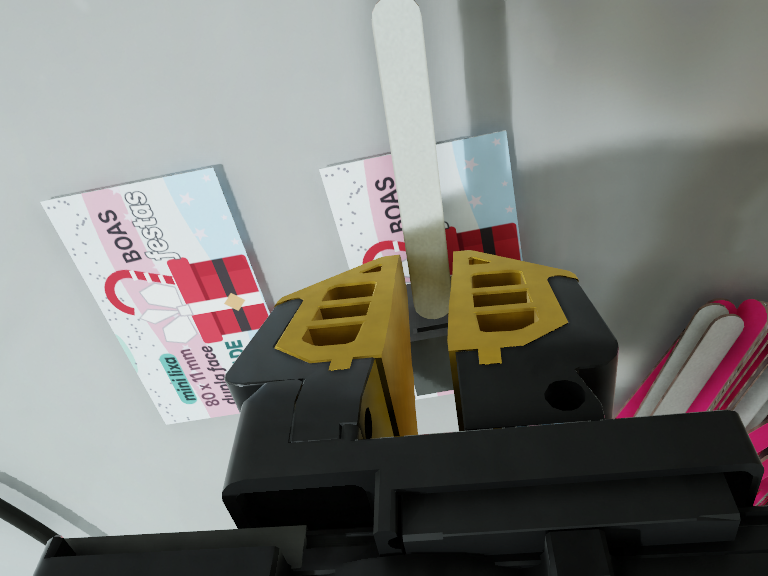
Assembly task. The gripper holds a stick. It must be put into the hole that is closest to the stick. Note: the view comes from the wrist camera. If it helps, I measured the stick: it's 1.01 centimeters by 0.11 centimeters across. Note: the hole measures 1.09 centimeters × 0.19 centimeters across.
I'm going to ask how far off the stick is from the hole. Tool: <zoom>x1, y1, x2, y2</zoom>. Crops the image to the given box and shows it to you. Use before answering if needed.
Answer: <zoom>330, 220, 530, 420</zoom>
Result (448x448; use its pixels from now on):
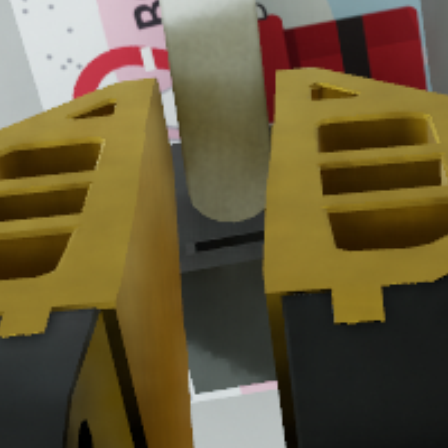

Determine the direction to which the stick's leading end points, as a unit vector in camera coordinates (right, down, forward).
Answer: [0.14, 0.81, 0.57]

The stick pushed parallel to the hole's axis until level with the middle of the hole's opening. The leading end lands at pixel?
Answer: (243, 251)

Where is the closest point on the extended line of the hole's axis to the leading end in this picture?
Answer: (231, 207)

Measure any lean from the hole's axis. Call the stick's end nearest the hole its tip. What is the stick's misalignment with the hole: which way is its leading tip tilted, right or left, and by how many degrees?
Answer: Left, 4 degrees

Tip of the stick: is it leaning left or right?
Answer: Left.

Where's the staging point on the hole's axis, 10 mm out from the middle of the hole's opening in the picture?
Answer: (224, 174)

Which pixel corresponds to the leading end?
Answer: (235, 219)

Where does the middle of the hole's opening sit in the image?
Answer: (239, 239)

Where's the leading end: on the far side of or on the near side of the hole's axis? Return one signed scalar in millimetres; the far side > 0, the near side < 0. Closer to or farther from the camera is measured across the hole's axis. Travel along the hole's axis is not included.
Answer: -2

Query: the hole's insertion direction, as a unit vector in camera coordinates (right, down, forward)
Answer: [0.22, 0.79, 0.57]
